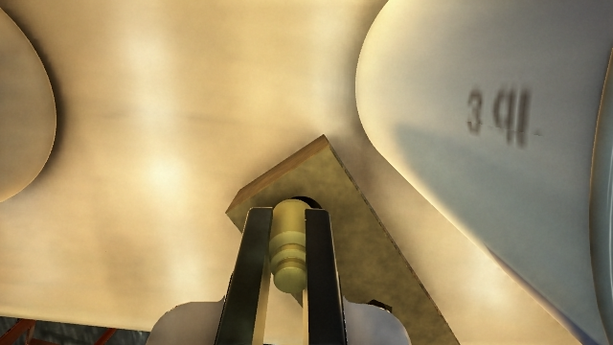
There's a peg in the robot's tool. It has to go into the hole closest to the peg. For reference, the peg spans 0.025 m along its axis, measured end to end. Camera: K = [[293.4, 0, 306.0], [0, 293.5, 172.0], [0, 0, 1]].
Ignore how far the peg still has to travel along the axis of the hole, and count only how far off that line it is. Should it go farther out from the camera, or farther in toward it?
Farther out from the camera, 2.2 mm.
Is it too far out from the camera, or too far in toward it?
Too far in toward the camera, 2.2 mm.
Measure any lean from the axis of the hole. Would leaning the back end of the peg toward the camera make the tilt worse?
No
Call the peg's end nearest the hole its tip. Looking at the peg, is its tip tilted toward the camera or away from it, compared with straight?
toward
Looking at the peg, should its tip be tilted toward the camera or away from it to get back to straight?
away
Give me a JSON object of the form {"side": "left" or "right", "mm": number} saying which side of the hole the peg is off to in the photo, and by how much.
{"side": "left", "mm": 2.5}
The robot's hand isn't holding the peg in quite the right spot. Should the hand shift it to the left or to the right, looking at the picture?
It should shift it to the right.
